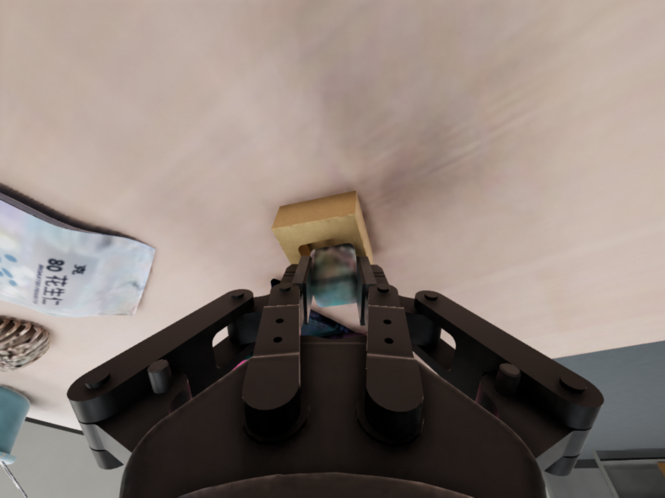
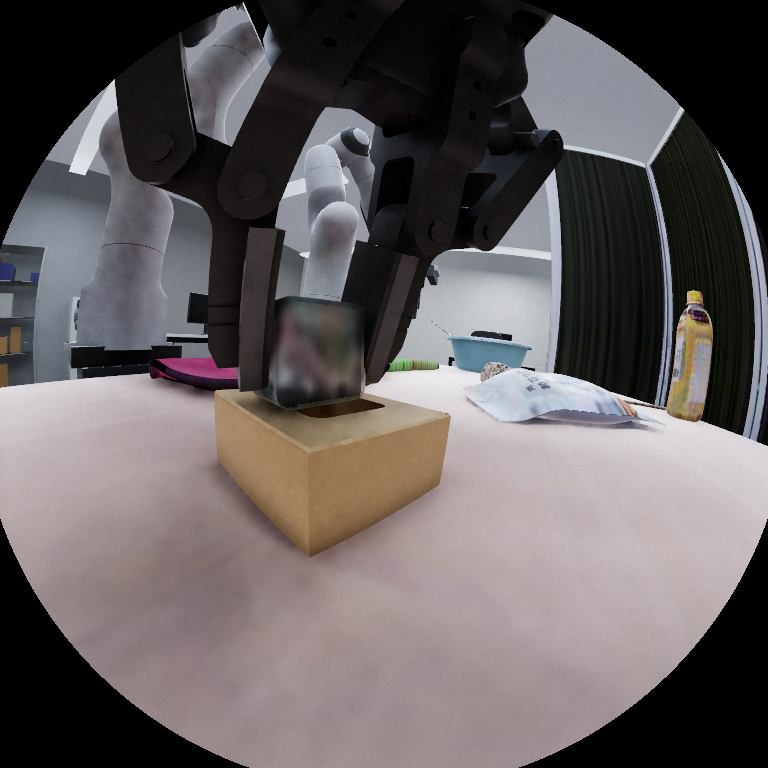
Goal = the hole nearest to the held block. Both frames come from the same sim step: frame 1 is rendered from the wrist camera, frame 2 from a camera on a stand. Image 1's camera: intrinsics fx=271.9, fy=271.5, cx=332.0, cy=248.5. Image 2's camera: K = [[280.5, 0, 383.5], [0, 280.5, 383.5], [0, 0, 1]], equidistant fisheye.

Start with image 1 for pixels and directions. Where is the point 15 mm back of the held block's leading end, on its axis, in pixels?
[334, 278]
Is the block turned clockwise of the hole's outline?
Yes.
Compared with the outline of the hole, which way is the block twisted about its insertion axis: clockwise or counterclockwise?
It's twisted clockwise.
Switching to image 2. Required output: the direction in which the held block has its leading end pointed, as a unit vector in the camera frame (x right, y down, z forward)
[-0.03, 0.99, 0.14]
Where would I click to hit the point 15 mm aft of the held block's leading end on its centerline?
[305, 342]
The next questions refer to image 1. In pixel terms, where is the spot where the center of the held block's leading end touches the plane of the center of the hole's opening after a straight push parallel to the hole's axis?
[335, 257]
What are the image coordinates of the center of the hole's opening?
[325, 258]
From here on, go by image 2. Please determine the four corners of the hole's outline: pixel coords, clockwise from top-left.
[258, 394], [329, 389], [394, 407], [314, 419]
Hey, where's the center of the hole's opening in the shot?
[324, 400]
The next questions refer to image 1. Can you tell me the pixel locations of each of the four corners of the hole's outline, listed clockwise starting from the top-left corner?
[295, 244], [341, 236], [353, 271], [311, 277]
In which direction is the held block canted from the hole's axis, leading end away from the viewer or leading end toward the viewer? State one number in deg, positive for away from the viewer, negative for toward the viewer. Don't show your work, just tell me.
-1
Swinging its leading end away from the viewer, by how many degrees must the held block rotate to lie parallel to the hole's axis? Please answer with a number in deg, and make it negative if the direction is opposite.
1
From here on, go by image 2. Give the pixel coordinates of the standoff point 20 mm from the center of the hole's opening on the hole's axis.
[329, 330]
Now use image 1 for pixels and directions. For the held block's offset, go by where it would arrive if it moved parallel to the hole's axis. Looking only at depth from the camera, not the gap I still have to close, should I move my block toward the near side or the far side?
Toward the far side.
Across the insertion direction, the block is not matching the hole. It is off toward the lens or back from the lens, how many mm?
Toward the lens, 2.1 mm.
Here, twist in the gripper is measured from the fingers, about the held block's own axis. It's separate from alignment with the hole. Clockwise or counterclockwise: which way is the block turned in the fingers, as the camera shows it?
counterclockwise
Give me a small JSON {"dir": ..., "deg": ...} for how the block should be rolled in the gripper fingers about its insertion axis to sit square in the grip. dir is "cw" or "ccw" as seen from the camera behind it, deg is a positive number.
{"dir": "cw", "deg": 11}
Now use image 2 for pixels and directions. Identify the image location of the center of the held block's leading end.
[305, 397]
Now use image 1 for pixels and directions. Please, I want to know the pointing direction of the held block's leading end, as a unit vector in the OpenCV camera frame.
[0.01, -0.71, 0.71]
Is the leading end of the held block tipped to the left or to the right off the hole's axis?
left
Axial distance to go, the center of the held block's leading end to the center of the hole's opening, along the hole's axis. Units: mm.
1.2 mm
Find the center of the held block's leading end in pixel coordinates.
[335, 258]
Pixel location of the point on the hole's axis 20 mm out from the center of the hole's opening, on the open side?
[321, 284]
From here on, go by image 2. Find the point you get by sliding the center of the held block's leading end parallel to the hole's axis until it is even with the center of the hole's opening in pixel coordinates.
[305, 402]
